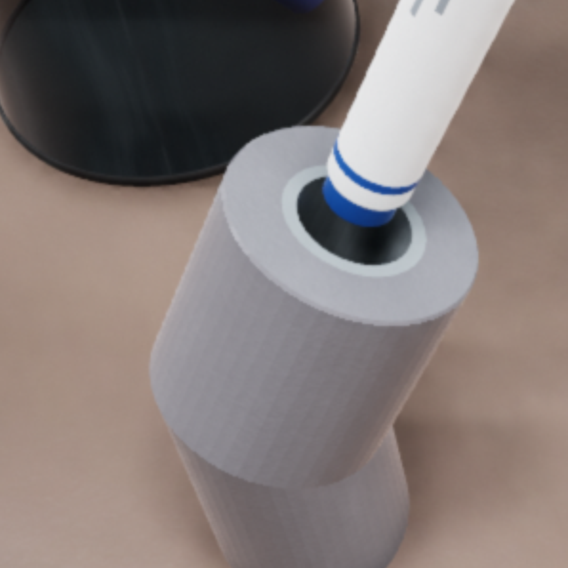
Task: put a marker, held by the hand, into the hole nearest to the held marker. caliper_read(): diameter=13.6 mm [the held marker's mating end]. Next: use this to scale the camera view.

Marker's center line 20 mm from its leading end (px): (405, 105)
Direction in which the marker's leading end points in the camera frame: [-0.41, 0.65, 0.64]
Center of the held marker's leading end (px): (358, 200)
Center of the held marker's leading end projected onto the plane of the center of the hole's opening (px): (357, 201)

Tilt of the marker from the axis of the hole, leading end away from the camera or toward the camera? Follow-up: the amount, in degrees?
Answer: 0.6° away
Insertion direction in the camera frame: [-0.41, 0.66, 0.63]
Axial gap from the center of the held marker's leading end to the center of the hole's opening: 0.2 mm
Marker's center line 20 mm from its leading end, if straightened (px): (405, 104)
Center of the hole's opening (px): (355, 219)

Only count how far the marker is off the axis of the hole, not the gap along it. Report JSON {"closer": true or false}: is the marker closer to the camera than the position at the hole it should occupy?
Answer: {"closer": false}
